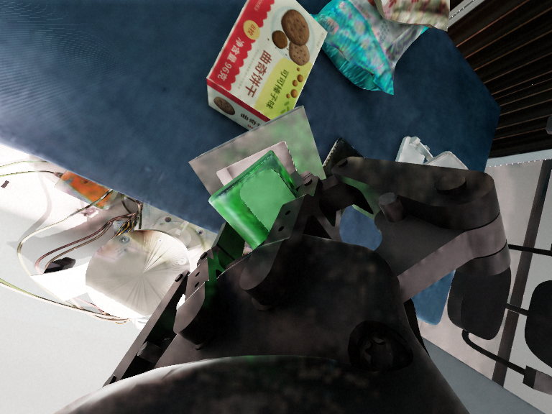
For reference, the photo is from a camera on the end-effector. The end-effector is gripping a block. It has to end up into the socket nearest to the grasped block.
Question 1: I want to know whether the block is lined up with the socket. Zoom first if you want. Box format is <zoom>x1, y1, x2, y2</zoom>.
<zoom>180, 70, 370, 260</zoom>
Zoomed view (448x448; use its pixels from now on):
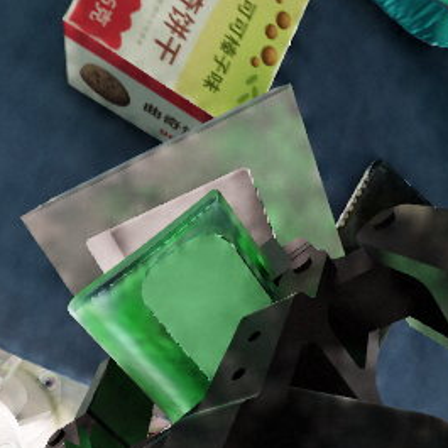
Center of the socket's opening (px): [205, 288]
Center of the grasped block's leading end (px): [203, 315]
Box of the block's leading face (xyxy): [79, 186, 322, 419]
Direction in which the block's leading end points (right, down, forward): [-0.01, -0.36, 0.93]
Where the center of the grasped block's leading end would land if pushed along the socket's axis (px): [204, 301]
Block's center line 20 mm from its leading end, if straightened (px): [202, 342]
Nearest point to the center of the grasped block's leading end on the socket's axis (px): [204, 301]

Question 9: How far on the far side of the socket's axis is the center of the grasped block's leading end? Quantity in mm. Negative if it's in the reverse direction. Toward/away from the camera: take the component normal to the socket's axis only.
5

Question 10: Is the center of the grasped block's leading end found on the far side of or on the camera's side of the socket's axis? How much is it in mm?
Far side, 5 mm

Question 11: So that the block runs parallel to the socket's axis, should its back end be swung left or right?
Right

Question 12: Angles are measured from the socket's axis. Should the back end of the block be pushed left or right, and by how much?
Right, 1.5°

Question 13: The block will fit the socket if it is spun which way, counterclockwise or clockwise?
clockwise

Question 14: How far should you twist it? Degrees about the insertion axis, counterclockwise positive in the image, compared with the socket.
-12.2

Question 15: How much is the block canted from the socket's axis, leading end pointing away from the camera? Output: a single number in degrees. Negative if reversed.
6.7

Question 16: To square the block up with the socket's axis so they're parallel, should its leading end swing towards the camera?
Yes
